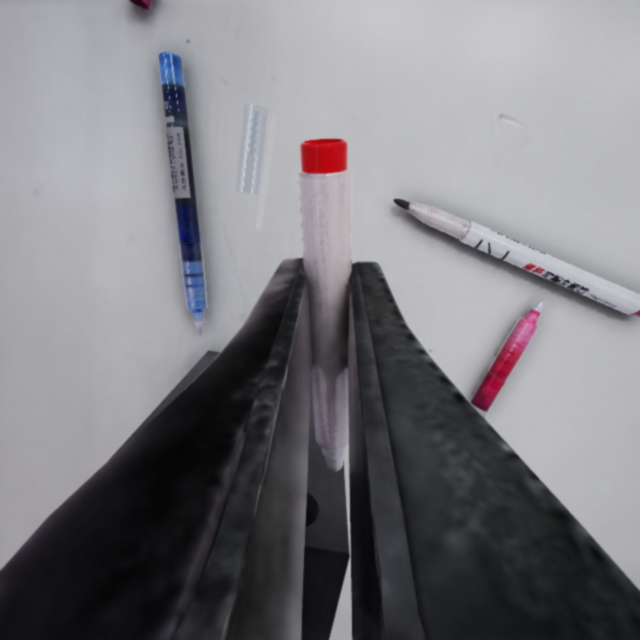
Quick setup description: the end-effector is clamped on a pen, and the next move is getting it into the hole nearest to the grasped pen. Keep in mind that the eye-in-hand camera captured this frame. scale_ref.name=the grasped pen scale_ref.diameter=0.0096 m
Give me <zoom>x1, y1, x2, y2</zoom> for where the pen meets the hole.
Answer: <zoom>240, 330, 460, 550</zoom>
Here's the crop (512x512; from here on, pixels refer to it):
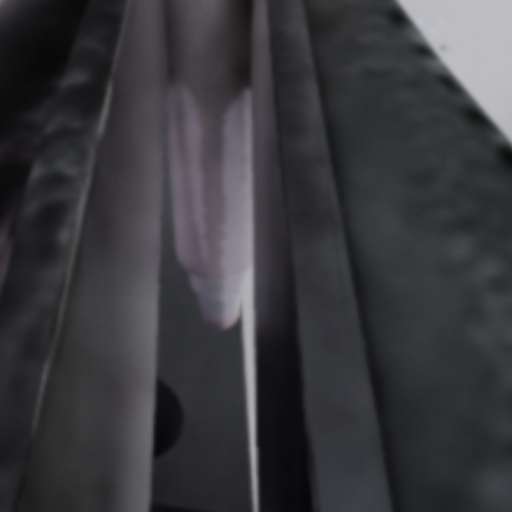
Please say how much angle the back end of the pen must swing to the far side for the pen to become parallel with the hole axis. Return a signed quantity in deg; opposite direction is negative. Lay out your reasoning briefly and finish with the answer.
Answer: If it were straight, the pen would be seen about 54° from end-on
It's seen about 37° from end-on
Its back end leans 54 - 37 = 17° to the near side, so its leading end points to the far side
Answer: +17
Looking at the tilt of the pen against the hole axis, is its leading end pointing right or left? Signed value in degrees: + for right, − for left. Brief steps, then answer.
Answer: Leading end at (219, 318)
30 mm back along its center line: (213, 131)
If it were straight, that would be at (268, 93)
The difference has a component of 48.2 px left
At about 9.28 px/mm, that's 48.2 / 9.28 = 5.2 mm
Its back end leans asin(5.2 / 30) = 10° that way, so its leading end points right
Answer: +10
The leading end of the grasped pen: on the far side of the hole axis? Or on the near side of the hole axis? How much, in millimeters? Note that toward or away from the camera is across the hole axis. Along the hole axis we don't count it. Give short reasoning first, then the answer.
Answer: Leading end at (219, 318), hole at (120, 410)
Gap along the axis ≈ 11.4 mm
Pushed straight in, it lands at (202, 395)
Its miss has a component of 33.5 px to the far side
Scale that way ≈ 5.96 px/mm
Offset = 33.5 / 5.96 = 5.6 mm
Answer: far side, 5.6 mm
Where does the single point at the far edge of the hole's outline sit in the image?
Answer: (131, 367)
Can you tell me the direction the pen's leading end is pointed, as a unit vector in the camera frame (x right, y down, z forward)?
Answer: [0.04, 0.85, 0.52]
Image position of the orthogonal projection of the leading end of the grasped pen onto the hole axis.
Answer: (135, 330)
